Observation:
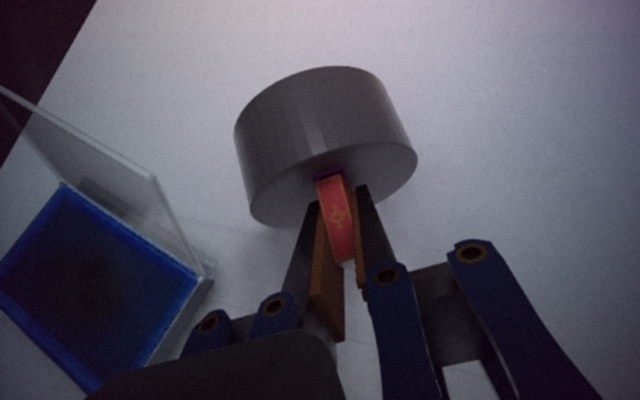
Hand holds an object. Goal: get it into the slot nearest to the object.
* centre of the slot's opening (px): (335, 194)
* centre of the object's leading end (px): (341, 195)
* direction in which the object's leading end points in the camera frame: [-0.22, -0.90, 0.38]
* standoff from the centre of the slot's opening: 0.003 m
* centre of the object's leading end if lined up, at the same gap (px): (338, 200)
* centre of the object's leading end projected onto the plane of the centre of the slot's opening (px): (339, 189)

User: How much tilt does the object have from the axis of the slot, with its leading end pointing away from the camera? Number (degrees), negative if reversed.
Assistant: 1

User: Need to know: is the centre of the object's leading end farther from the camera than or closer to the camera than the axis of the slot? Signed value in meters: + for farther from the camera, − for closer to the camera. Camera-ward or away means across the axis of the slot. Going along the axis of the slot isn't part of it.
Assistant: -0.004

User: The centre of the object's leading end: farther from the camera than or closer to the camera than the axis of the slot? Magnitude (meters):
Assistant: closer, 0.004 m

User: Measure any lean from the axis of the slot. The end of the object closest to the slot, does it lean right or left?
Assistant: It leans right.

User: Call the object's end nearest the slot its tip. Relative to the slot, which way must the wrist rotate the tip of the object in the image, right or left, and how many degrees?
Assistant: Left, 4 degrees

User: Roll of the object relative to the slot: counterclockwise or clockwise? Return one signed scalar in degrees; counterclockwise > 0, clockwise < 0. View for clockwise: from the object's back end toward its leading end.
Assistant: 8
